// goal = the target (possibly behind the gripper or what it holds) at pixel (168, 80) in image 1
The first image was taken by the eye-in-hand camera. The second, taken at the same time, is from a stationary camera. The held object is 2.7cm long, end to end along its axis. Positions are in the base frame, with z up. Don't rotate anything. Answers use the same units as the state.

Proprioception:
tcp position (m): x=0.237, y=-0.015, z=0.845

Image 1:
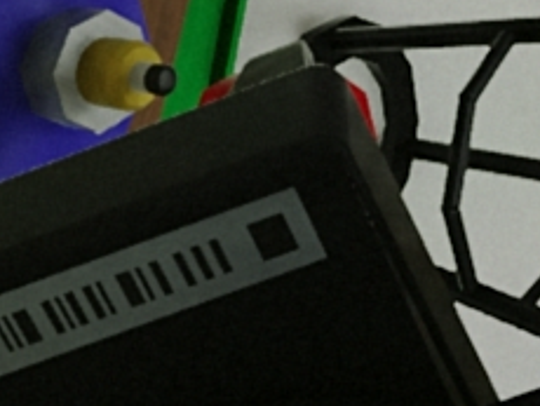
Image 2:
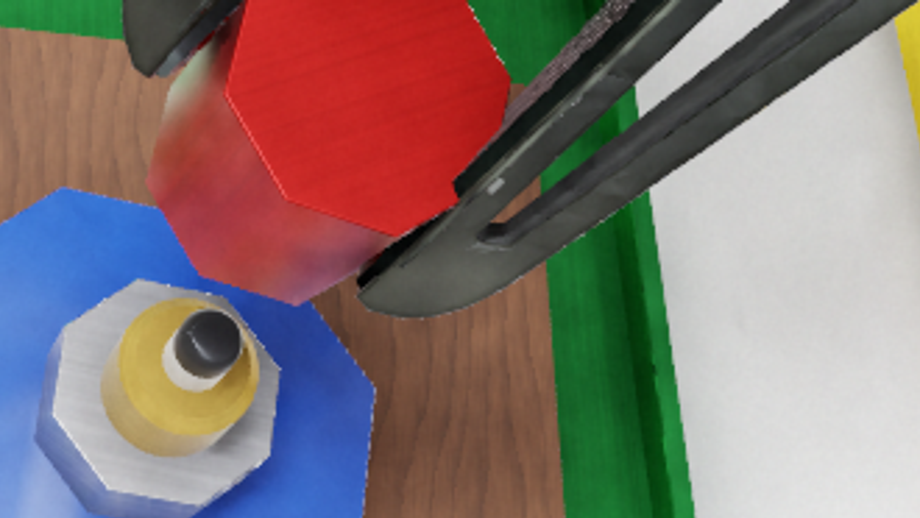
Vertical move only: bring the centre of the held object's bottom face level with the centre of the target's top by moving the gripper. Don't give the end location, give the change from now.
x=0.000, y=0.000, z=-0.022
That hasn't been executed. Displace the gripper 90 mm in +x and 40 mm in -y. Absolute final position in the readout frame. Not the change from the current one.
x=0.327, y=-0.055, z=0.845
